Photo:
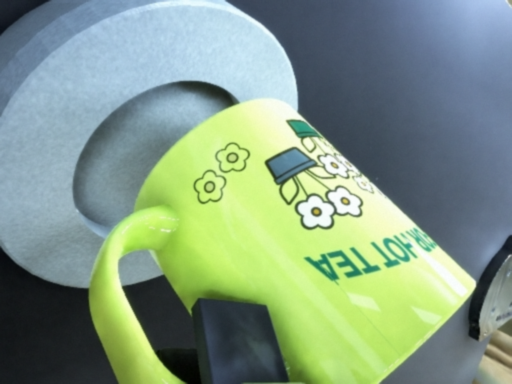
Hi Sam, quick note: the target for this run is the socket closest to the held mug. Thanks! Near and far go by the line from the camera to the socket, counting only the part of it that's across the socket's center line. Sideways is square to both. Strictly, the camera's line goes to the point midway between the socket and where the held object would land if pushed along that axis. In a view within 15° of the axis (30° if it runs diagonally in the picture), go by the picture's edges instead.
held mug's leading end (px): (220, 176)
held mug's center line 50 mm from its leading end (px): (295, 265)
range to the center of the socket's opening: 19.8 cm
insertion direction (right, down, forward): [-0.58, -0.59, 0.56]
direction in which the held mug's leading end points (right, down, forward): [-0.61, -0.70, 0.38]
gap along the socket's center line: 21.3 mm
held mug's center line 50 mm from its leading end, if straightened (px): (293, 254)
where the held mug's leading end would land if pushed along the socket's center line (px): (195, 149)

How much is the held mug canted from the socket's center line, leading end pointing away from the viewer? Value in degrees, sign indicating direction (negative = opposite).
-11.8

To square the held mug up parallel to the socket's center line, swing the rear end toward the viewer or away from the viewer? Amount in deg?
toward, 11.8°

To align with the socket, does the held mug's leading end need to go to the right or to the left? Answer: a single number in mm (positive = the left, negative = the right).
14.3

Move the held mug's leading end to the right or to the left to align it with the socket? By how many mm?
left, 14.3 mm
